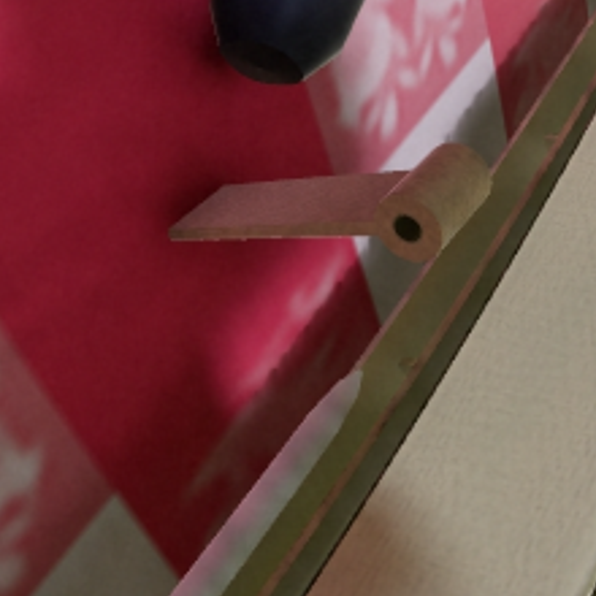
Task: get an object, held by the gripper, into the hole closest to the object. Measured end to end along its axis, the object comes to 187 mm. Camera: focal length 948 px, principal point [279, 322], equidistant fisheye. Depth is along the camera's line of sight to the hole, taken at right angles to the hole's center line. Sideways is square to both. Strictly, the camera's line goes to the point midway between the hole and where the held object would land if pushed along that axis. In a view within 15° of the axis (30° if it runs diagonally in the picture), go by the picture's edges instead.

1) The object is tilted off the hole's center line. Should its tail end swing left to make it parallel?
Yes
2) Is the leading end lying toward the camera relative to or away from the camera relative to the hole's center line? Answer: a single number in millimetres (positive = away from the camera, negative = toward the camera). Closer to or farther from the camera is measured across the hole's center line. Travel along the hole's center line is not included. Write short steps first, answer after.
Leading end at [360, 371], hole at [407, 228]
Gap along the axis ≈ 28.0 mm
Pushed straight in, it lands at [446, 270]
Its miss has a component of 4.4 px away from the camera
Scale that way ≈ 4.47 px/mm
Offset = 4.4 / 4.47 = 1.0 mm
=> 1.0
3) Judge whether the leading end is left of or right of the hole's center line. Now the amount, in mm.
Right, 9.3 mm
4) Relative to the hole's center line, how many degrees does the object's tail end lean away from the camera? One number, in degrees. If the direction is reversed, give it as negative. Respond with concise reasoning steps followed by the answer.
Leading end at [360, 371]
30 mm back along its center line: [259, 510]
If it were straight, that would be at [238, 511]
The difference has a component of 12.8 px toward the camera
At about 3.8 px/mm, that's 12.8 / 3.8 = 3.4 mm
Its tail end leans asin(3.4 / 30) = 7° that way, so its leading end points away from the camera
=> -7
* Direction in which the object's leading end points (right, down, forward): [0.47, -0.53, 0.70]
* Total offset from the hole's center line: 9.3 mm
